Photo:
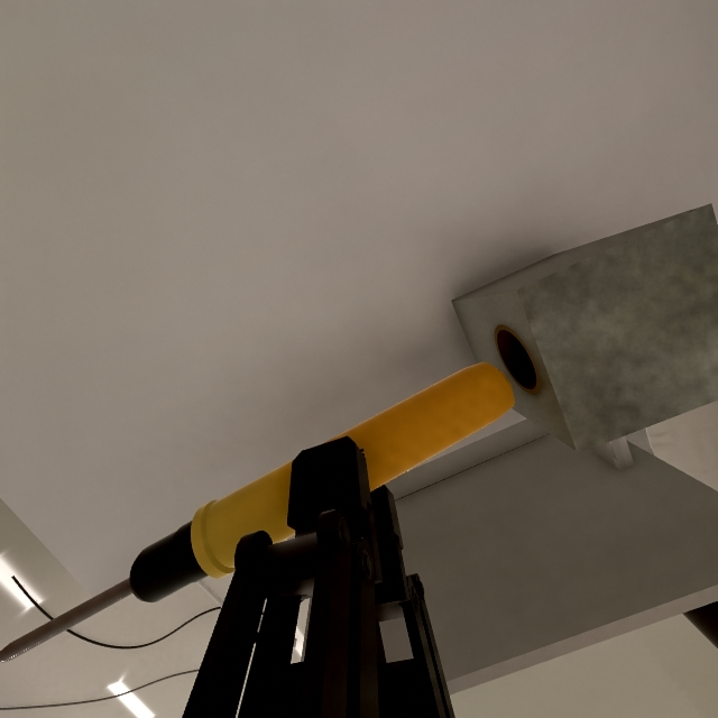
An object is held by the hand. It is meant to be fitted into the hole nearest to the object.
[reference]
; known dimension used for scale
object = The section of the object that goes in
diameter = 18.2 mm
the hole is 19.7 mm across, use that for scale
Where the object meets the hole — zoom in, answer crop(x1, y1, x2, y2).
crop(340, 250, 610, 520)
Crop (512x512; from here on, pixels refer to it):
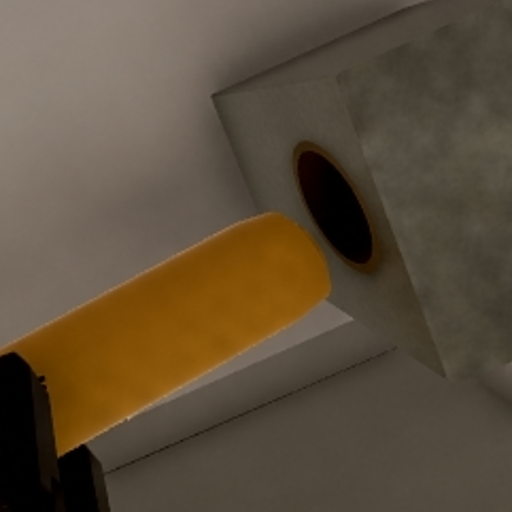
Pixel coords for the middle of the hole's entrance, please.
(331,207)
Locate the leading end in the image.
(305,248)
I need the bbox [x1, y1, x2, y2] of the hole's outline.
[297, 150, 372, 263]
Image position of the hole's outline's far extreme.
(312,216)
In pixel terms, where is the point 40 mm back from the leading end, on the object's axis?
(91,366)
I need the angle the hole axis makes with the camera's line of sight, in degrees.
69.9°
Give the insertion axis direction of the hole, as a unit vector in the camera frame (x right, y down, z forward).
[0.91, -0.40, -0.09]
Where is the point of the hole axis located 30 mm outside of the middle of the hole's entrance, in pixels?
(158,280)
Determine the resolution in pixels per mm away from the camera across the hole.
2.4
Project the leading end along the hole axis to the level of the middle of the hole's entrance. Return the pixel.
(340,234)
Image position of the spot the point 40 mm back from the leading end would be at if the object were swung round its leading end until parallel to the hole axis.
(81,342)
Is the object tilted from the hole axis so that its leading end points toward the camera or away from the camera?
away
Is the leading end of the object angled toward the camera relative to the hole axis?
no
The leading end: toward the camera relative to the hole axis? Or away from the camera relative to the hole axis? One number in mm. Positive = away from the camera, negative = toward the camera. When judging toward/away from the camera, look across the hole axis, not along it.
2.5
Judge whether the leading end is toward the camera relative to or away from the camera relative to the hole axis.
away
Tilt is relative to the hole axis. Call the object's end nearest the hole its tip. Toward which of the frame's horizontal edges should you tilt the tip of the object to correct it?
Toward the bottom edge
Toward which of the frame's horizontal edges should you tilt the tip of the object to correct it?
Toward the bottom edge
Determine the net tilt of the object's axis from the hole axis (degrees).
8.8°
